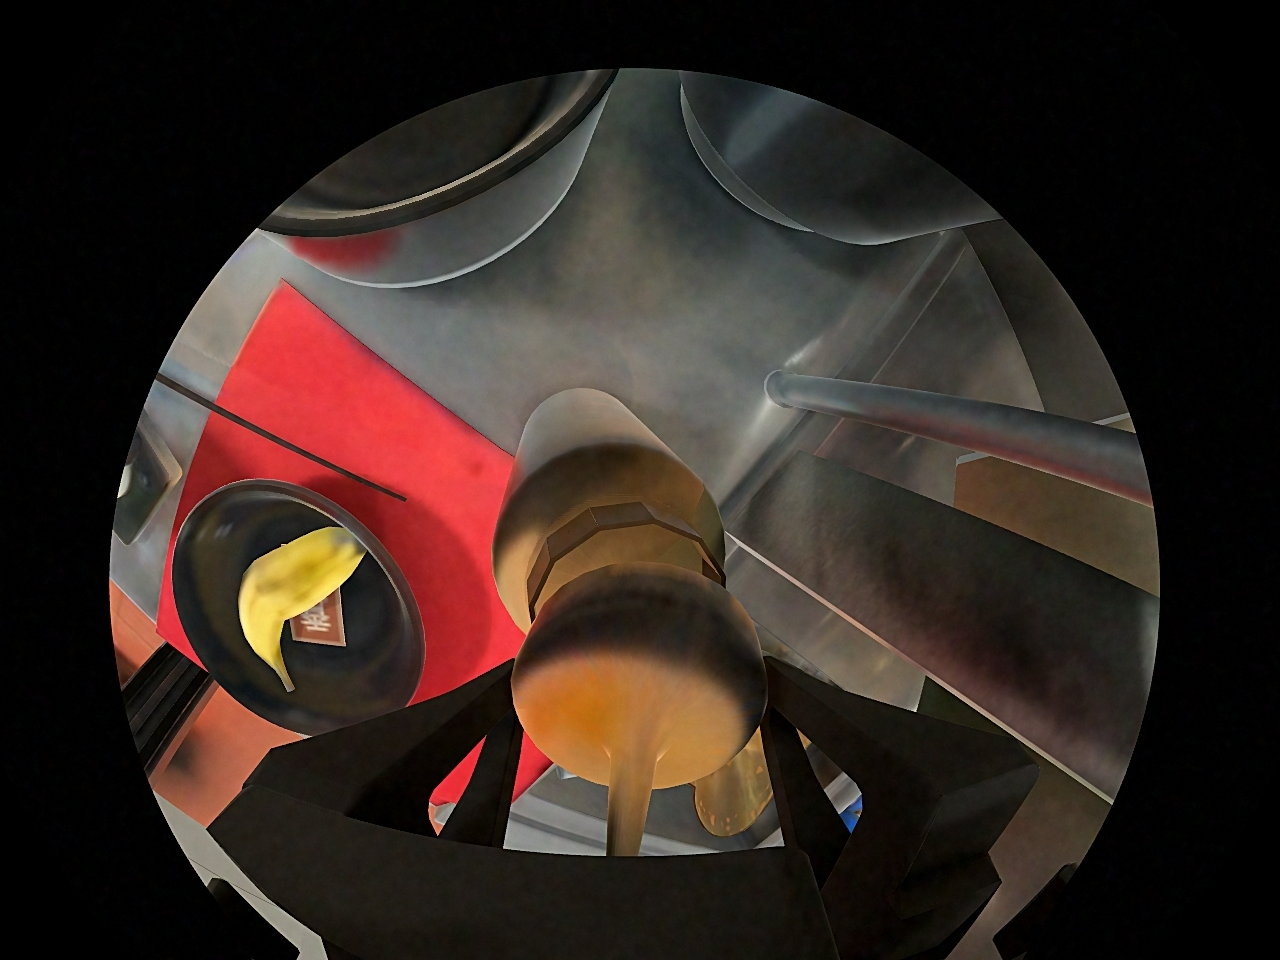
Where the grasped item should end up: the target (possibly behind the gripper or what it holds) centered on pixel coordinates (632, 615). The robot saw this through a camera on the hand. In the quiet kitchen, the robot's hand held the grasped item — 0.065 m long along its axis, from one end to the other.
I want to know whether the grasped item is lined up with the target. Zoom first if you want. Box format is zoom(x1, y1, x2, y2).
zoom(480, 400, 1000, 920)
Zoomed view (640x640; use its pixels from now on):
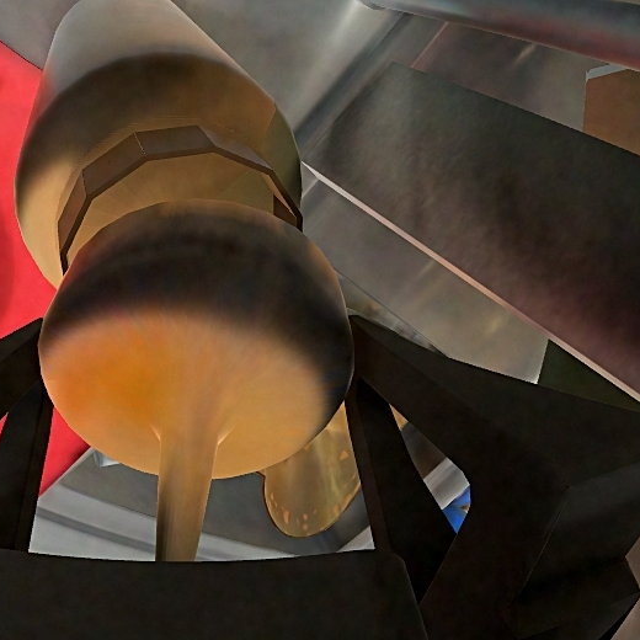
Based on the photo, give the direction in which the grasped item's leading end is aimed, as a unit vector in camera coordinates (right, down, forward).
[0.01, -0.26, 0.97]
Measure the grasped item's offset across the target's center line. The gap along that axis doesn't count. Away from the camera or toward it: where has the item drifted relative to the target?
Away from it
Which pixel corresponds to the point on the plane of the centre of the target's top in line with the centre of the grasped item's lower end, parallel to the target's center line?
x=190, y=302
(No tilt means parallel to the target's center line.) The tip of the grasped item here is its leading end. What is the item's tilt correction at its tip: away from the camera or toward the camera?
The tip needs 5° toward the camera.
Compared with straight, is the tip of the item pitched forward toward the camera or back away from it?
The tip is pitched back away from the camera.
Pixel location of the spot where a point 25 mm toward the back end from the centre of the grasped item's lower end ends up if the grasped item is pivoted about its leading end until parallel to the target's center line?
x=237, y=406
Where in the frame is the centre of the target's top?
x=188, y=264
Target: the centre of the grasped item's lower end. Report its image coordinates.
x=201, y=328
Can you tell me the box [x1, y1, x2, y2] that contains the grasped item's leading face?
[58, 199, 343, 425]
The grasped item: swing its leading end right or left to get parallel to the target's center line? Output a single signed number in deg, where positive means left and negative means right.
+14
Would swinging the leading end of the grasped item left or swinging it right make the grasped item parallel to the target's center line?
left
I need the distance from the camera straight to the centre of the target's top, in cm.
13.1 cm
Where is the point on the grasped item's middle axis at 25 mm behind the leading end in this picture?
x=201, y=410
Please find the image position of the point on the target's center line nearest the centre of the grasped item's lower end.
x=199, y=289
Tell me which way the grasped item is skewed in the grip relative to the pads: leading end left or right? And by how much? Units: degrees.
1° right
